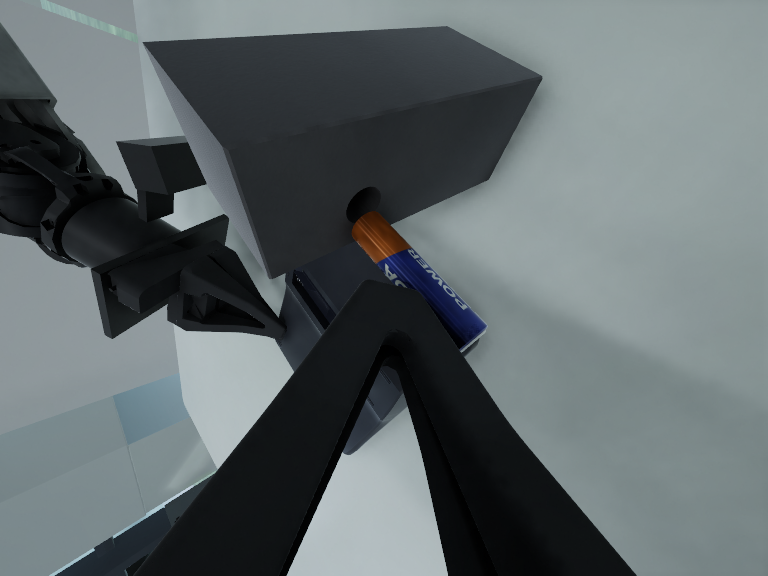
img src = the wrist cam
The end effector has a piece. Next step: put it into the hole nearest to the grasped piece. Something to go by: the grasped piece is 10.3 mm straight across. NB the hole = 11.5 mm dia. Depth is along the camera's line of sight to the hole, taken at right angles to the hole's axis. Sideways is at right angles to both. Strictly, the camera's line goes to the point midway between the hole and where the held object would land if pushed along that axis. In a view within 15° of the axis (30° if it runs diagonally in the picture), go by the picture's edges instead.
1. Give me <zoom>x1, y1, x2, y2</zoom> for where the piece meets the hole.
<zoom>290, 160, 490, 360</zoom>
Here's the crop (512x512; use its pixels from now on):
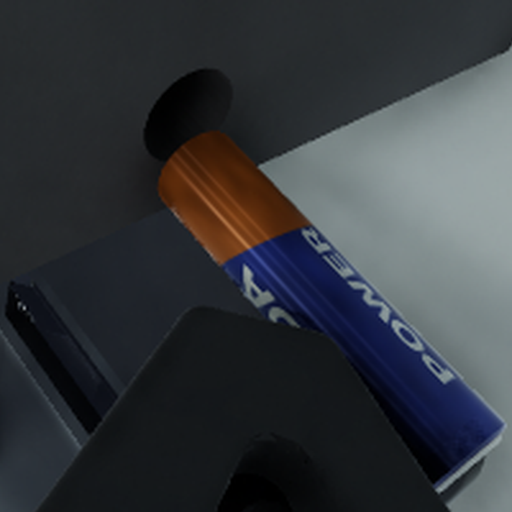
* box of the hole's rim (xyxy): [143, 68, 232, 161]
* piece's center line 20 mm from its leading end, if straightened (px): (300, 281)
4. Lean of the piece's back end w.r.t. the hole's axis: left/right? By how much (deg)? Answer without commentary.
1° left
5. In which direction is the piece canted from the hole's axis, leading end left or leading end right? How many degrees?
1° right
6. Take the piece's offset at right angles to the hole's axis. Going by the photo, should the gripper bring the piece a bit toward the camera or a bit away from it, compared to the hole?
A bit toward the camera, 5.6 mm.
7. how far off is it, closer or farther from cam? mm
farther, 5.6 mm
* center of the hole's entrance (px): (189, 116)
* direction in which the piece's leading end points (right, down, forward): [-0.61, -0.71, 0.35]
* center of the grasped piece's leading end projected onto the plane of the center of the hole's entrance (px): (188, 161)
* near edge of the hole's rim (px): (165, 90)
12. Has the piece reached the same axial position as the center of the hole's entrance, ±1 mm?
yes
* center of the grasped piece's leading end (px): (188, 161)
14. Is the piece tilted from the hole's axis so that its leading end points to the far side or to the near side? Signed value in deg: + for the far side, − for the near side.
0
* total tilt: 1°
